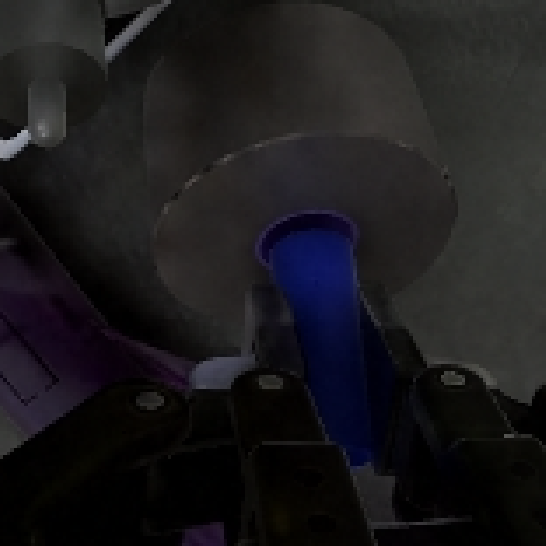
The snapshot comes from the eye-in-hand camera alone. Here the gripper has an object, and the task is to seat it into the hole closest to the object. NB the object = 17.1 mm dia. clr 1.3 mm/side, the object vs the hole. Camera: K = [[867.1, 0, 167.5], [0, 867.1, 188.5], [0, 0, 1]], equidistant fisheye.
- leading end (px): (311,251)
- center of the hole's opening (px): (307,243)
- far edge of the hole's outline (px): (313,270)
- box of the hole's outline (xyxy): [260, 212, 354, 271]
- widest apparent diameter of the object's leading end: 83 px
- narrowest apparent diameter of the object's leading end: 44 px
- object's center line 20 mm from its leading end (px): (320,338)
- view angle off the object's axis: 58°
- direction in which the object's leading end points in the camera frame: [-0.01, -0.80, 0.60]
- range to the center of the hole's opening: 18.0 cm
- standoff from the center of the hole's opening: 2.3 mm
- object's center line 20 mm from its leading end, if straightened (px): (327,334)
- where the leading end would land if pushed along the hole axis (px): (309,242)
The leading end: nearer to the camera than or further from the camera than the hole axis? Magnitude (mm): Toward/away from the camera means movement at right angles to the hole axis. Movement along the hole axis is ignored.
0.1 mm nearer
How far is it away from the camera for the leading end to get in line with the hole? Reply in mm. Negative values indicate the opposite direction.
0.1
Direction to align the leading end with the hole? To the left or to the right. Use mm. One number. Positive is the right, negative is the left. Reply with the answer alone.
-0.4
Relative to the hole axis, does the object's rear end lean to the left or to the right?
left
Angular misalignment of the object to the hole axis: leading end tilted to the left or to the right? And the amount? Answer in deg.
4° right
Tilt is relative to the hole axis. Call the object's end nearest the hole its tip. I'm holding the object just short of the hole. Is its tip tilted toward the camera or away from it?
Toward the camera.
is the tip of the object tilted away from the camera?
no
